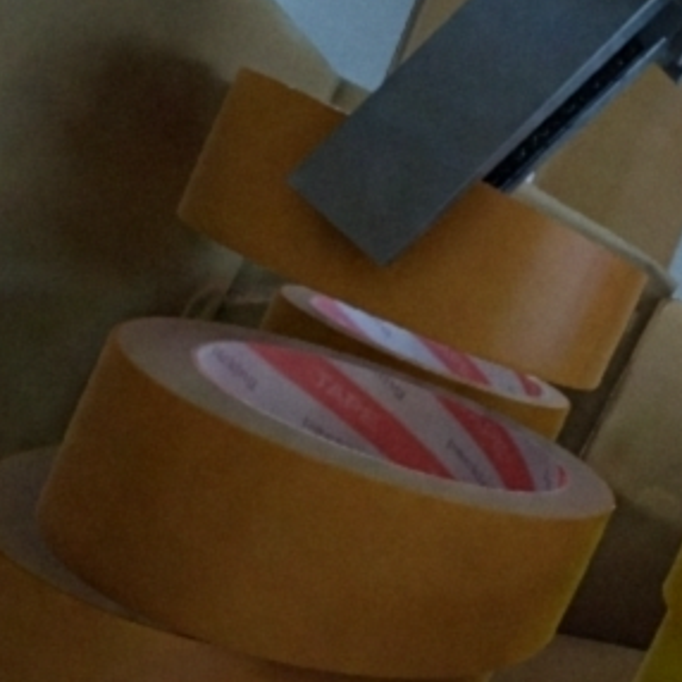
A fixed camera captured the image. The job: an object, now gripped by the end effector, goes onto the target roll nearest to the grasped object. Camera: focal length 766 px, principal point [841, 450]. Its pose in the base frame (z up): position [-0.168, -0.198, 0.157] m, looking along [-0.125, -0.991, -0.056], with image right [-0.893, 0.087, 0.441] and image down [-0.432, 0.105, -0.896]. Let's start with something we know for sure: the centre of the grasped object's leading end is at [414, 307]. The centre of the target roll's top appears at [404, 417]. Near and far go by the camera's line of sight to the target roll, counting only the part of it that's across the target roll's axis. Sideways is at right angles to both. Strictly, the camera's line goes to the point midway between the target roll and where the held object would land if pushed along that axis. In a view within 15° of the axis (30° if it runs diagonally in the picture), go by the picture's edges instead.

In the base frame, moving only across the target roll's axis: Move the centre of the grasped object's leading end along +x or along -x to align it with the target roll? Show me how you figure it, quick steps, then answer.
Move right ≈ 7.7 mm, along [-0.93, -0.38, 0.00]
Move to the far side ≈ -42.3 mm, along [0.38, -0.93, 0.00]
x: 7.7 × -0.93 + -42.3 × 0.38 = -23.2 mm
Final answer: -x
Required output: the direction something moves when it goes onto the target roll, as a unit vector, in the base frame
[0.00, 0.00, -1.00]
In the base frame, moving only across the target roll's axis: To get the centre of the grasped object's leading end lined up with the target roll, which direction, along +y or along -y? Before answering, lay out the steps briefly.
Move right ≈ 7.7 mm, along [-0.93, -0.38, 0.00]
Move to the far side ≈ -42.3 mm, along [0.38, -0.93, 0.00]
y: 7.7 × -0.38 + -42.3 × -0.93 = 36.4 mm
Final answer: +y
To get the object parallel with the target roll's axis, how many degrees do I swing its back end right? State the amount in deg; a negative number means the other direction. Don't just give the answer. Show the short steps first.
Leading end at [414, 307]
30 mm back along its center line: [461, 205]
If it were straight, that would be at [460, 205]
The difference has a component of 0.2 px right
At about 4.37 px/mm, that's 0.2 / 4.37 = 0.0 mm
Its back end leans asin(0.0 / 30) = 0° that way
Final answer: 0
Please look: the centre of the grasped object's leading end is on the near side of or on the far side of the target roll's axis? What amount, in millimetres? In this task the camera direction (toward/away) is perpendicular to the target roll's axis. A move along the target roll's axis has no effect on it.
Can't tell exactly from this view: probably between 40.0 mm to the far side and 50.0 mm to the far side. I'd look again from closer, or from another side.
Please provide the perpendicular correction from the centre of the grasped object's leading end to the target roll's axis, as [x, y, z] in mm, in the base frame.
[-23.2, 36.2, 0.0]
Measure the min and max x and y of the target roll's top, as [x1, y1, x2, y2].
[109, 315, 615, 519]
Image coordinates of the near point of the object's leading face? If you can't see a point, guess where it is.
[399, 329]
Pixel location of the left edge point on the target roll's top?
[125, 317]
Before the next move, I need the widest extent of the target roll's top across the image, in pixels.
535
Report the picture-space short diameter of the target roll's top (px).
112
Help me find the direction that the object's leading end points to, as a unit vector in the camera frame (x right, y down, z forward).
[-0.44, 0.90, 0.05]
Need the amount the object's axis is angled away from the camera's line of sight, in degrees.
84
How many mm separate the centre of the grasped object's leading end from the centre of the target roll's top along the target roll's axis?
18.8 mm
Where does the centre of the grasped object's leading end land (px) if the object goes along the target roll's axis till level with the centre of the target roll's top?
[385, 371]
